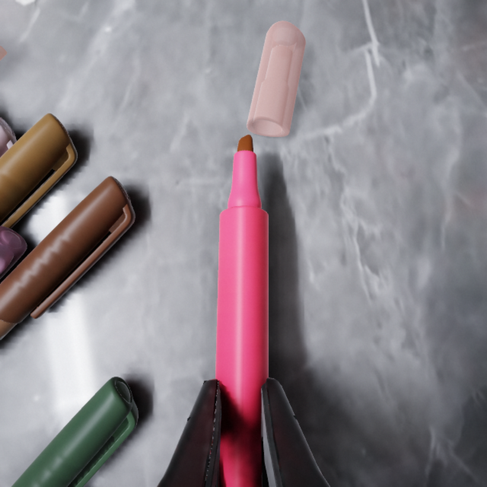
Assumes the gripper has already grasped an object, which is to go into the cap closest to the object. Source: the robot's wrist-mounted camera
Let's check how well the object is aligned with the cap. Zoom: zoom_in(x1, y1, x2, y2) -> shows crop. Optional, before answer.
zoom_in(140, 60, 340, 260)
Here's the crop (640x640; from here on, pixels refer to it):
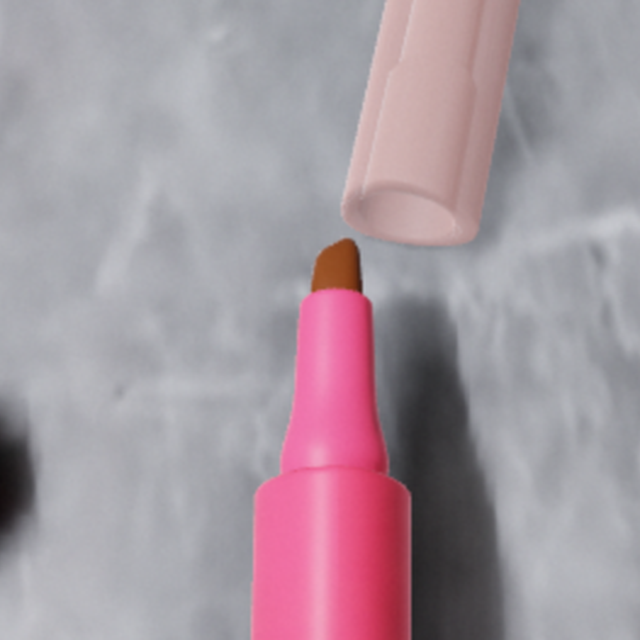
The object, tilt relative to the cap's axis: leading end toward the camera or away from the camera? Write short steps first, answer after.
If it were straight, the object would be seen about 67° from end-on
It's seen about 62° from end-on
Its tail end leans 67 - 62 = 5° toward the camera, so its leading end points away from the camera
Answer: Away
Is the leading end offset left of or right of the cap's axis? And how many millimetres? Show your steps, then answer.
Leading end at (341, 237), cap at (406, 217)
Gap along the axis ≈ 7.6 mm
Pushed straight in, it lands at (356, 167)
Its miss has a component of 58.8 px left
Scale that way ≈ 9.38 px/mm
Offset = 58.8 / 9.38 = 6.3 mm
Answer: Left, 6.3 mm
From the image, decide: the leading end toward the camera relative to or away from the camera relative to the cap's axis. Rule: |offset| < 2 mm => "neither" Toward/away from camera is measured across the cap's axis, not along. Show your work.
Leading end at (341, 237), cap at (406, 217)
Gap along the axis ≈ 7.6 mm
Pushed straight in, it lands at (356, 167)
Its miss has a component of 38.9 px toward the camera
Scale that way ≈ 4.27 px/mm
Offset = 38.9 / 4.27 = 9.1 mm
Answer: Toward
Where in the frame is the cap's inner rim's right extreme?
(453, 227)
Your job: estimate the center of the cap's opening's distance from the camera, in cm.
12.8 cm
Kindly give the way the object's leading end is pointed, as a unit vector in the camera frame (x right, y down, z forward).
[0.01, -0.98, 0.18]
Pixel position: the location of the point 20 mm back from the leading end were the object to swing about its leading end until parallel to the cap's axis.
(302, 426)
